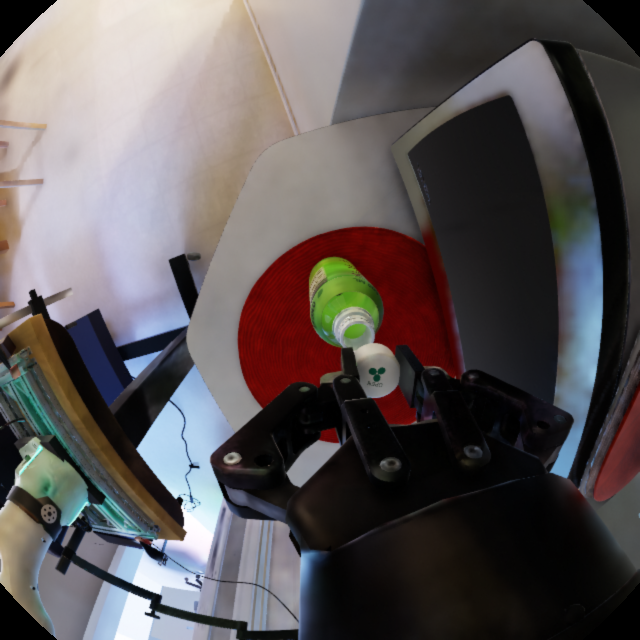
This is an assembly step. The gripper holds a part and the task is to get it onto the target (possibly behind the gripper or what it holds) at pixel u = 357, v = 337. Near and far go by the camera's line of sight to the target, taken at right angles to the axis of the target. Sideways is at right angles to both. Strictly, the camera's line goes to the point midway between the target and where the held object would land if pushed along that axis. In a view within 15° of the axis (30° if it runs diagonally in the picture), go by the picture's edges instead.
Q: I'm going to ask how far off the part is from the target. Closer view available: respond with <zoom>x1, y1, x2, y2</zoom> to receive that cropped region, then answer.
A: <zoom>320, 310, 420, 410</zoom>
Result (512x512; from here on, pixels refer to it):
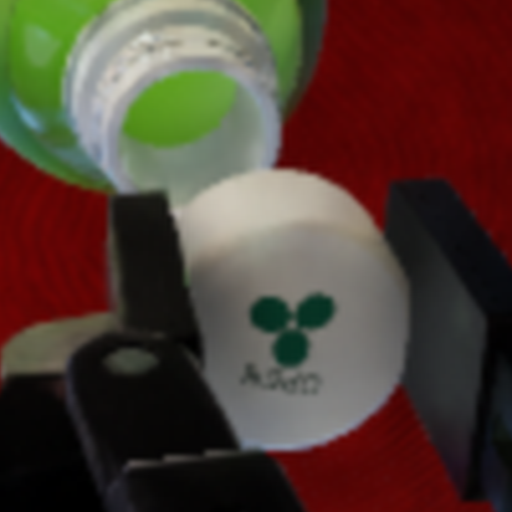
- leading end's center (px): (266, 281)
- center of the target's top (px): (193, 140)
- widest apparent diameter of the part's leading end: 242 px
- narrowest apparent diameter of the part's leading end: 216 px
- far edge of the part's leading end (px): (307, 378)
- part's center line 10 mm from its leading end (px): (280, 314)
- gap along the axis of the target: 27.2 mm
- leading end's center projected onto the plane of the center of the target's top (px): (227, 189)
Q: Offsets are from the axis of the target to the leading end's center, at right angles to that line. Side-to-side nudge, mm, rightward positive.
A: -1.7 mm
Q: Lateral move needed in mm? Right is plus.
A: -1.7 mm
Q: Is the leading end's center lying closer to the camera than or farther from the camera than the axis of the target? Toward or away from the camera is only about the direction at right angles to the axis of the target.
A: farther
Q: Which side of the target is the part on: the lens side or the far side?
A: the far side
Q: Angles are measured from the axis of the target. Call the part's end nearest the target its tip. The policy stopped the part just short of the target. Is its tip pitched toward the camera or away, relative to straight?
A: Its tip is pitched away from the camera.
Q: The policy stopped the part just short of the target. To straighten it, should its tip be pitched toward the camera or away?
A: Its tip should be pitched toward the camera.
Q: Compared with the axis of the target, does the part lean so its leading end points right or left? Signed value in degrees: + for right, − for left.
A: 0
